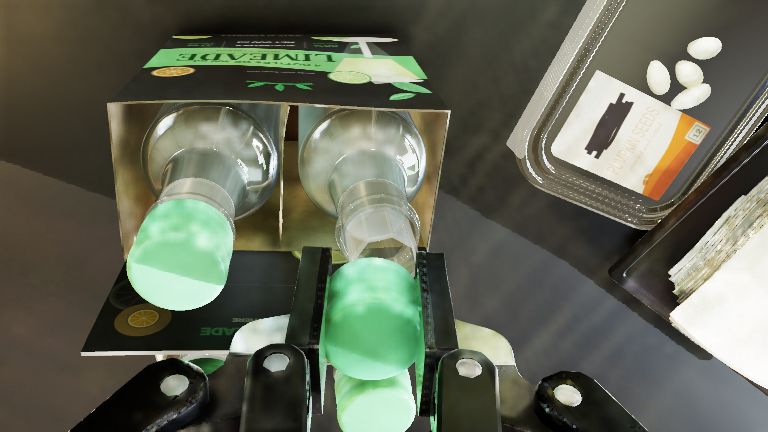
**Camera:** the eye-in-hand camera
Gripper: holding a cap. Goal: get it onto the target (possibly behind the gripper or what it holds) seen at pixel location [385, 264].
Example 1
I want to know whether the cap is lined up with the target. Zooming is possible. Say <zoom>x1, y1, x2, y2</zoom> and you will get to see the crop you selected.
<zoom>270, 200, 450, 380</zoom>
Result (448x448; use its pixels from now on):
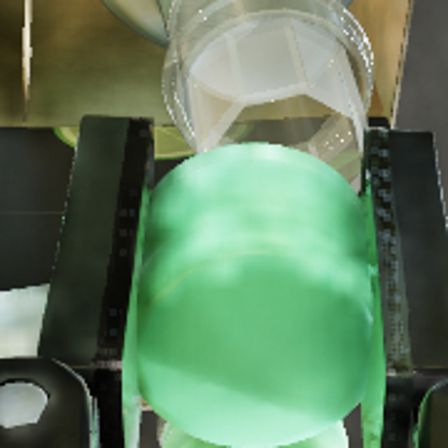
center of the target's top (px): (287,160)
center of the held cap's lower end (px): (253,241)
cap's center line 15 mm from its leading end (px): (253,331)
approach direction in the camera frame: [-0.12, -0.48, 0.87]
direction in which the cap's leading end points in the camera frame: [-0.02, -0.47, 0.88]
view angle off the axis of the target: 34.6 deg
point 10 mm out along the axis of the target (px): (299,213)
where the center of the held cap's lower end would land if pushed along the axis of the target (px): (245,193)
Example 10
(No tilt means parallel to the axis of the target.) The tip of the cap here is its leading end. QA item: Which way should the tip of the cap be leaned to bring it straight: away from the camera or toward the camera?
The tip should be leaned 2.1° toward the camera.
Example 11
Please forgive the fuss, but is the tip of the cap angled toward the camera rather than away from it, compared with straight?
No
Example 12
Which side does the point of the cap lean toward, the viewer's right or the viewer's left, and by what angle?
The viewer's right, 5.7°
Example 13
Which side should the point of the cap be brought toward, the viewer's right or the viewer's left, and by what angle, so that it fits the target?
The viewer's left, 5.7°
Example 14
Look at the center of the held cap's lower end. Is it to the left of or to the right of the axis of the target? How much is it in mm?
left, 5.4 mm
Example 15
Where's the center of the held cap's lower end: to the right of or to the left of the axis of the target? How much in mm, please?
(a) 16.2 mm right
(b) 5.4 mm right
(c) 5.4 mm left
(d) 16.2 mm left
c
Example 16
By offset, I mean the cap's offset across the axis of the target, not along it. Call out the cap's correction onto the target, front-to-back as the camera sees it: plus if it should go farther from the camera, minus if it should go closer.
-3.3 mm
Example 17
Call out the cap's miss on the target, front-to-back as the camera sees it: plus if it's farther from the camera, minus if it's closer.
+3.3 mm
